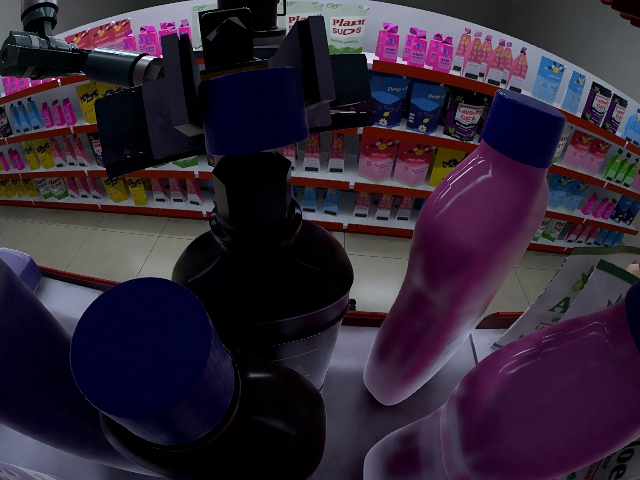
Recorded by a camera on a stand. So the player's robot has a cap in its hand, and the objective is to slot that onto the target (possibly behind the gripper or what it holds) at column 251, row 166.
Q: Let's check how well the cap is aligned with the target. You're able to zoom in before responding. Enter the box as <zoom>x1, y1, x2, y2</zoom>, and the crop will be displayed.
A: <zoom>180, 40, 350, 210</zoom>
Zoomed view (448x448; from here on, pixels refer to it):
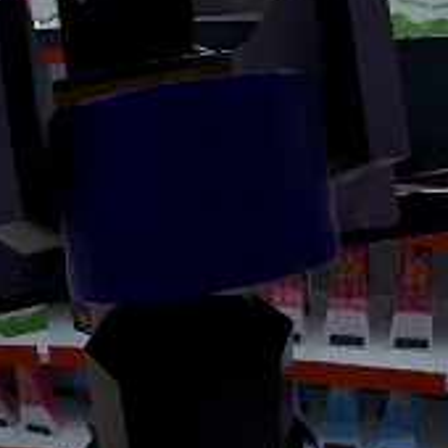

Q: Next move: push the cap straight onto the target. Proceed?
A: Not yet. Swing the cap's upper end 6° right and 16° closer to the camera, pivoting on its leading end. Shift the cap 2.0 mm left. Then slide it straight on.
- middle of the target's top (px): (189,333)
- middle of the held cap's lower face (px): (205,268)
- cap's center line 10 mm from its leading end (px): (191,174)
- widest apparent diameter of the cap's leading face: 274 px
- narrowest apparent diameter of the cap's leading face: 46 px
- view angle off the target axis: 60°
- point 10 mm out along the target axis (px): (184,249)
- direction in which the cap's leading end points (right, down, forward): [0.09, 0.87, 0.49]
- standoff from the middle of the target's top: 7.4 mm
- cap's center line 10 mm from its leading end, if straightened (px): (202,178)
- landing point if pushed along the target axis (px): (207,329)
